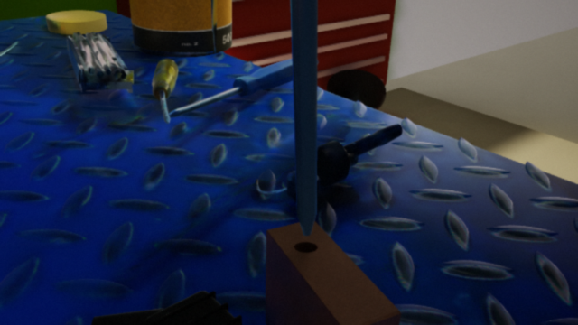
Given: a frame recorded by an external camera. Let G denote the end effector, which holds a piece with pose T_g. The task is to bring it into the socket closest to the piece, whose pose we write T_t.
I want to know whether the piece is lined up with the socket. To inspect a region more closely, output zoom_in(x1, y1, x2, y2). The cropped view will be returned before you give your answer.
zoom_in(270, 170, 380, 280)
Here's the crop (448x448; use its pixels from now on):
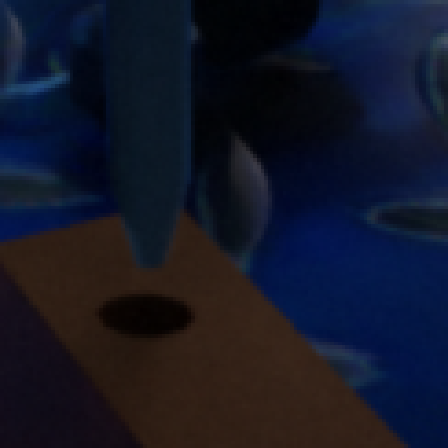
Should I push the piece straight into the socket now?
Not yet. Swing the piece's rear end 4° right and 11° away from the camera, pivoting on its bottom. Then push it straight in.
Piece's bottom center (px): x=151, y=261
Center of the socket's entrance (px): x=145, y=315
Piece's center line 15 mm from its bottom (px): x=145, y=113
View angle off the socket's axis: 54°
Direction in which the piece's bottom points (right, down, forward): [0.05, 0.79, 0.61]
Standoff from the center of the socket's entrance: 5.0 mm
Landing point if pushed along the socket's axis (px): x=148, y=315
